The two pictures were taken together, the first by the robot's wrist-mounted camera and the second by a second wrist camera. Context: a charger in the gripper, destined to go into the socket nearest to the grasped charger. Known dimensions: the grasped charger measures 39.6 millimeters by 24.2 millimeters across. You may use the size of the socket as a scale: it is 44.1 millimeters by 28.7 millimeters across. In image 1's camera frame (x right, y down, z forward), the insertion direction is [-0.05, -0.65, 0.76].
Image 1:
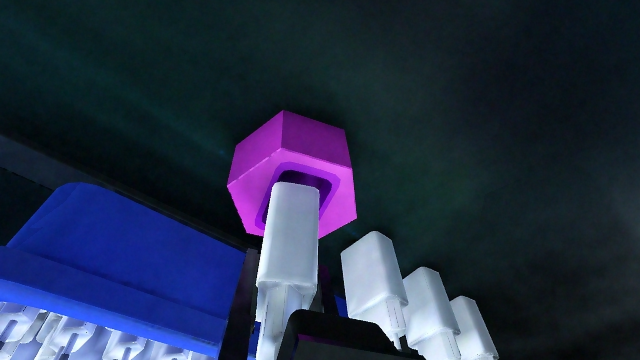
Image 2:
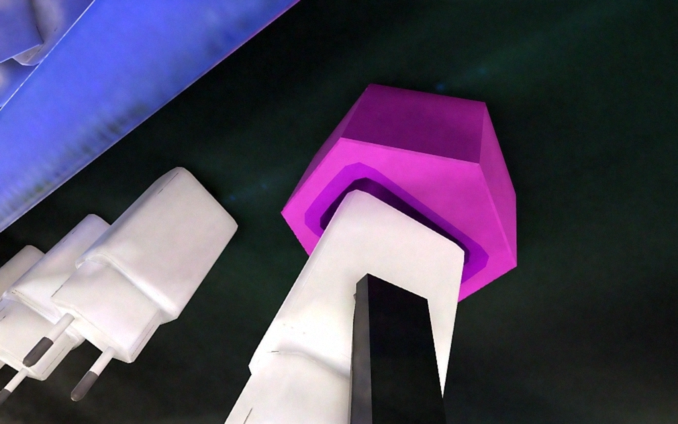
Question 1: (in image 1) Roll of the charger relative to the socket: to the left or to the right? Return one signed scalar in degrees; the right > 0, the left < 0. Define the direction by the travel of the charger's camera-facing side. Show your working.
Across its leading end, its midline runs from (269, 204) to (313, 211)
Matched to the socket, that would run from (270, 202) to (312, 214)
So it's rolled about 10° to the left
So: -10
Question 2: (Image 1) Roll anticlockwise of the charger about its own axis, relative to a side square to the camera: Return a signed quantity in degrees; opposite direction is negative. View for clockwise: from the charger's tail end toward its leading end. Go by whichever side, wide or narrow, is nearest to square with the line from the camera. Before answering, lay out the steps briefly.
Across its leading end, its midline runs from (269, 204) to (313, 211)
Square to the camera, that would run from (269, 206) to (314, 210)
So it's rolled about 5° clockwise
So: -5
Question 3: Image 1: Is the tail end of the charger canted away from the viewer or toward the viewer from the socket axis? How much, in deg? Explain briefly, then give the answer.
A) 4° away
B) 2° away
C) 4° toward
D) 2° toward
If it were straight, the charger would be seen about 45° from end-on
It's seen about 49° from end-on
Its tail end leans 49 - 45 = 4° away from the viewer, so its leading end points toward the viewer
So: A
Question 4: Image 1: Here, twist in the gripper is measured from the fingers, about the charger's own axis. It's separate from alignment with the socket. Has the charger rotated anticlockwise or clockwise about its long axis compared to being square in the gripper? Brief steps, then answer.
Across its leading end, its midline runs from (269, 204) to (313, 211)
Square in the fingers, that would run from (269, 202) to (312, 213)
So it's rolled about 8° anticlockwise
So: Anticlockwise
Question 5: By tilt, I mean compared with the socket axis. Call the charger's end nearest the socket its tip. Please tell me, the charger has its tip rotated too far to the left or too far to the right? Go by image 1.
Too far to the right.
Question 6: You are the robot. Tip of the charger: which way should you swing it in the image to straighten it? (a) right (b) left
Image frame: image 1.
b
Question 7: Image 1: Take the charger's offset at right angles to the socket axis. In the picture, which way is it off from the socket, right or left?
left
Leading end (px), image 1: (291, 208)
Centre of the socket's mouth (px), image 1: (295, 203)
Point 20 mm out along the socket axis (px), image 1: (295, 231)
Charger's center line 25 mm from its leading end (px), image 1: (287, 247)
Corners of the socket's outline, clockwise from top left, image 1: (283, 166), (335, 181), (305, 234), (258, 223)
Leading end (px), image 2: (393, 242)
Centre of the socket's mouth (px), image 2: (392, 239)
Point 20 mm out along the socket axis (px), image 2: (379, 286)
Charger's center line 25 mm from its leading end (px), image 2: (372, 300)
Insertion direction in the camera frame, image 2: [0.27, -0.61, 0.74]
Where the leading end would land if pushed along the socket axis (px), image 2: (395, 235)
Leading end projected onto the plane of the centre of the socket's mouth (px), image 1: (291, 203)
